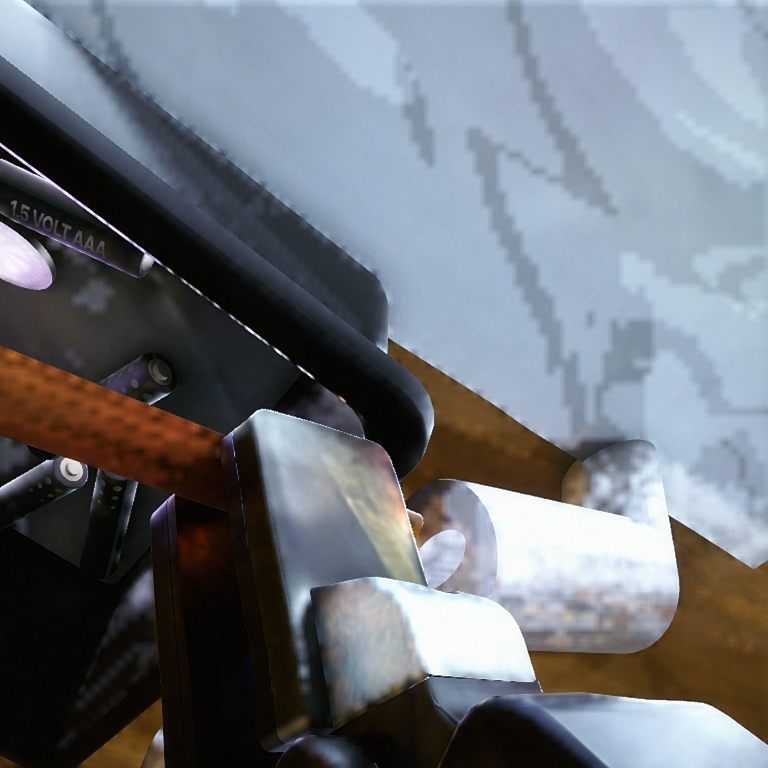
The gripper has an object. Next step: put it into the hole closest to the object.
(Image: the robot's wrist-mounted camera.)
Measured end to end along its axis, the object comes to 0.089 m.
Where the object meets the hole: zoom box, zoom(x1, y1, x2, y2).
zoom(190, 310, 620, 740)
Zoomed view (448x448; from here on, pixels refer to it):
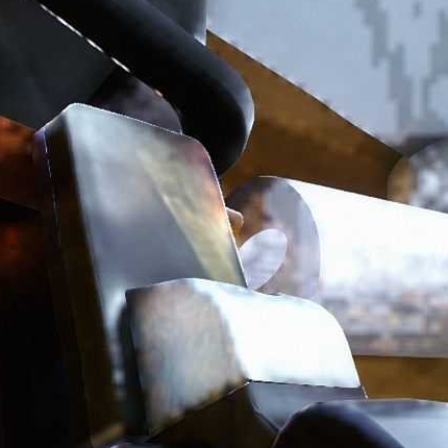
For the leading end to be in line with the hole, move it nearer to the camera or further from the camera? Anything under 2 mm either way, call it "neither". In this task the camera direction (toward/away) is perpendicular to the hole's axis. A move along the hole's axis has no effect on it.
further
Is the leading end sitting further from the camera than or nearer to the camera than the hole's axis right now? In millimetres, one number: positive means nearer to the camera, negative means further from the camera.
3
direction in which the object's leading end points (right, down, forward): [0.75, 0.38, 0.54]
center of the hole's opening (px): (256, 260)
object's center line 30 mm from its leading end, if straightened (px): (32, 211)
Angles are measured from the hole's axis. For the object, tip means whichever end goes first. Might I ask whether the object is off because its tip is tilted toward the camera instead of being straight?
Yes
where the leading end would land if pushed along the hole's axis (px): (271, 246)
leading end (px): (218, 238)
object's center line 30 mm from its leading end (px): (38, 171)
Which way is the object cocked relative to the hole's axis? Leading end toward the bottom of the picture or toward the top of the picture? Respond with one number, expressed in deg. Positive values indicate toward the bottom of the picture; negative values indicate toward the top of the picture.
9
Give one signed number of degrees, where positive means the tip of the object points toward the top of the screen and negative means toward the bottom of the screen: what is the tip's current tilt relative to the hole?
-9
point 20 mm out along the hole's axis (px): (152, 247)
